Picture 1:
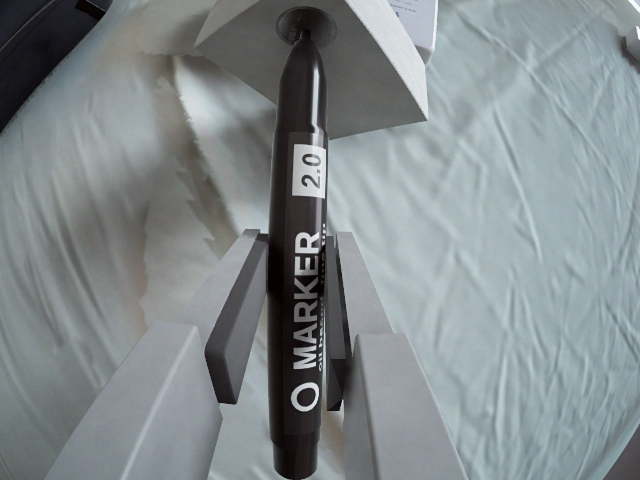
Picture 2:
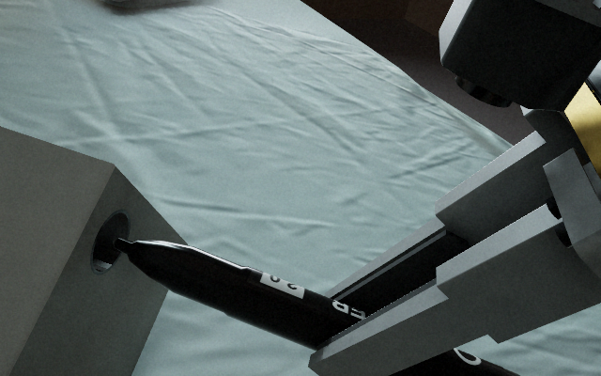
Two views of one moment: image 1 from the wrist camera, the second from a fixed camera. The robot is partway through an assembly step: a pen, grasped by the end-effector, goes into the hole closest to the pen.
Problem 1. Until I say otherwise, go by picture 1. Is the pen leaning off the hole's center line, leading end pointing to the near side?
Yes
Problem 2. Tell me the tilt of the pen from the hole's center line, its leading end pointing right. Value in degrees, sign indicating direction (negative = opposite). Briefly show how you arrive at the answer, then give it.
Leading end at (306, 29)
50 mm back along its center line: (299, 179)
If it were straight, that would be at (278, 169)
The difference has a component of 23.0 px right
At about 4.0 px/mm, that's 23.0 / 4.0 = 5.8 mm
Its back end leans asin(5.8 / 50) = 7° that way, so its leading end points left
=> -7
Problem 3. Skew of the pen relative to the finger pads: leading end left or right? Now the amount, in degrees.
0°
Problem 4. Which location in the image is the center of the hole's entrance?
(306, 29)
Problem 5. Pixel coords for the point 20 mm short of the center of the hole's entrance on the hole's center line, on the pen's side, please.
(296, 73)
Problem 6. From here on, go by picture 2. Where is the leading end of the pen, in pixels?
(112, 241)
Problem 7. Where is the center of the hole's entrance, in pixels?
(111, 242)
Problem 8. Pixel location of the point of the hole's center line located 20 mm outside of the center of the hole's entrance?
(175, 264)
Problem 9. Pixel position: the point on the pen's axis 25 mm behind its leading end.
(194, 273)
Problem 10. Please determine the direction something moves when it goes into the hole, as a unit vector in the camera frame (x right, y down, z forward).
[-0.94, -0.30, 0.14]
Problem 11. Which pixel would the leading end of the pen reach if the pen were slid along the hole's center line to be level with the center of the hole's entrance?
(111, 240)
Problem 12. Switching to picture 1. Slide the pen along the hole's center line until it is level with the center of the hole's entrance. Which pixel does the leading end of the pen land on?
(306, 28)
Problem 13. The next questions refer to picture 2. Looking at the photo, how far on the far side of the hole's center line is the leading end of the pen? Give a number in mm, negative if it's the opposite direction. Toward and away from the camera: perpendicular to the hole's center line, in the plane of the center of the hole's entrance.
-0.2
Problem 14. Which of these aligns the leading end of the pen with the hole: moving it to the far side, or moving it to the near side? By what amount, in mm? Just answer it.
0.2 mm to the far side
